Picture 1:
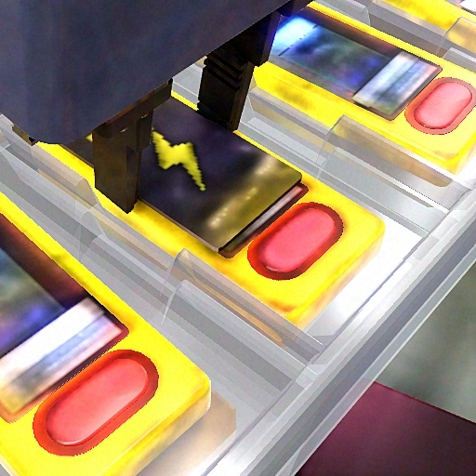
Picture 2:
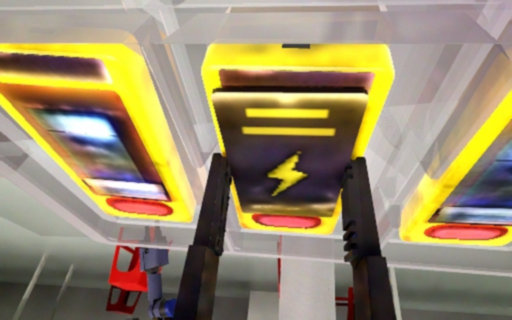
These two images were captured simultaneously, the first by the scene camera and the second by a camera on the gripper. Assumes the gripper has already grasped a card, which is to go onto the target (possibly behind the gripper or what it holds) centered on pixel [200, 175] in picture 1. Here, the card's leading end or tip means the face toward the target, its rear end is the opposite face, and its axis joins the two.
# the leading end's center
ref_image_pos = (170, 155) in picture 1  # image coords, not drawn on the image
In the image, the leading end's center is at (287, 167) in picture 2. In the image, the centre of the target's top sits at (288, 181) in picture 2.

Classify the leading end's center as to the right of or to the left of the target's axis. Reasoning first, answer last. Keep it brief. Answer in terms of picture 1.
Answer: Leading end at (170, 155), target at (200, 175)
Gap along the axis ≈ 1.5 mm
Pushed straight on, it lands at (170, 158)
Its miss has a component of 29.6 px to the left
Scale that way ≈ 2.73 px/mm
Offset = 29.6 / 2.73 = 10.8 mm
Answer: left
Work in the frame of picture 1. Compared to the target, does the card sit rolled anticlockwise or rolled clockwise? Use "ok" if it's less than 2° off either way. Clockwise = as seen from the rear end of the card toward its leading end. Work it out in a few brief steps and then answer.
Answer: Across its leading end, its midline runs from (87, 102) to (263, 214)
Matched to the target, that would run from (89, 101) to (261, 216)
So it's rolled about 1° anticlockwise
Answer: ok
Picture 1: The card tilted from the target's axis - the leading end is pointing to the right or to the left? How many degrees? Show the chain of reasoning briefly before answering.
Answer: Leading end at (170, 155)
10 mm back along its center line: (169, 135)
If it were straight, that would be at (169, 135)
The difference has a component of 0.3 px to the right
At about 2.79 px/mm, that's 0.3 / 2.79 = 0.1 mm
Its rear end leans asin(0.1 / 10) = 1° that way, so its leading end points to the left
Answer: left, 1°
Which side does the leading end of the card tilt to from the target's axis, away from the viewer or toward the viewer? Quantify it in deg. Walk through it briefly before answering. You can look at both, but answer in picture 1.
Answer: If it were straight, the card would be seen about 47° from end-on
It's seen about 47° from end-on
Its rear end leans 47 - 47 = 0°
Answer: 0°
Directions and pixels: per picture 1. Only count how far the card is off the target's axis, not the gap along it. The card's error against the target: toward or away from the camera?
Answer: Away
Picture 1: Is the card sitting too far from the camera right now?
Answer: Yes
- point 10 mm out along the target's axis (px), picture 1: (200, 155)
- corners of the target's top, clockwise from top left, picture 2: (196, 65), (400, 69), (332, 236), (240, 230)
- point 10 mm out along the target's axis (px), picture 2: (287, 201)
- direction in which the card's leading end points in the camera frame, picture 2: [0.09, -0.83, 0.56]
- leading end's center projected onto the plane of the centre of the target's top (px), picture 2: (287, 164)
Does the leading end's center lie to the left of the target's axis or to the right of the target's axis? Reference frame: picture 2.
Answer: left
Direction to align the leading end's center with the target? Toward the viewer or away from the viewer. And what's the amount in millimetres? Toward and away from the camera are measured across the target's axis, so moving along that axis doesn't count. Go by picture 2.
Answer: away, 14.1 mm
